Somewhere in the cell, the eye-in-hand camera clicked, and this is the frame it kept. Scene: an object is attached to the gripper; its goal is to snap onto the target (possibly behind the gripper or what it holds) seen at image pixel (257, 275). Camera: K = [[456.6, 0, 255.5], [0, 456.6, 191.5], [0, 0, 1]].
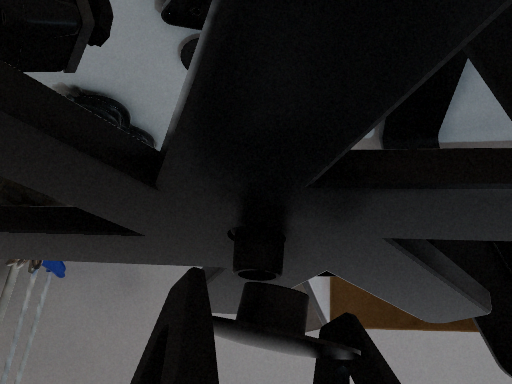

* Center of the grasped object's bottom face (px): [277, 289]
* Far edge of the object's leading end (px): [276, 294]
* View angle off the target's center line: 75.4°
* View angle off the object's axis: 82.3°
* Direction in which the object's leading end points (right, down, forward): [0.21, -0.92, 0.32]
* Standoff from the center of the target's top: 4.4 mm
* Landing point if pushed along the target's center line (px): [278, 274]
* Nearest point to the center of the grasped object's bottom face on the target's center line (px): [255, 290]

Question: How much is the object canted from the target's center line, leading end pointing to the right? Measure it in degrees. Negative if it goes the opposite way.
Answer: 7.6

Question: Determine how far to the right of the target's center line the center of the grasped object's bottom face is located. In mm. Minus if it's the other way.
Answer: 6.1

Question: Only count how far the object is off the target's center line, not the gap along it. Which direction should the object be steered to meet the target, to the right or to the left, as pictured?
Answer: It should be steered to the left.

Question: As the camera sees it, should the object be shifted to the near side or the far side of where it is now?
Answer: the far side
